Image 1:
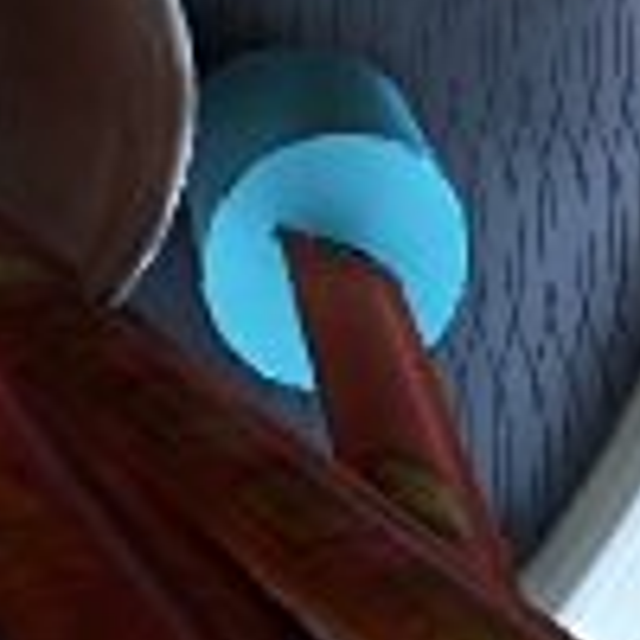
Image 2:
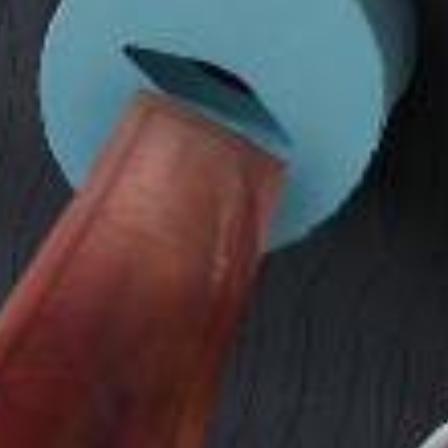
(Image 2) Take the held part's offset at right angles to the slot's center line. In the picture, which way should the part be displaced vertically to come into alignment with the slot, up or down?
Up
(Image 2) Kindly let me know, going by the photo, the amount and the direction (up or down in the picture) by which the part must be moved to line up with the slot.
Up, 5 mm
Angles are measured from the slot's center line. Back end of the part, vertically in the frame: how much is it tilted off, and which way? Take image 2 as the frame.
5°, down
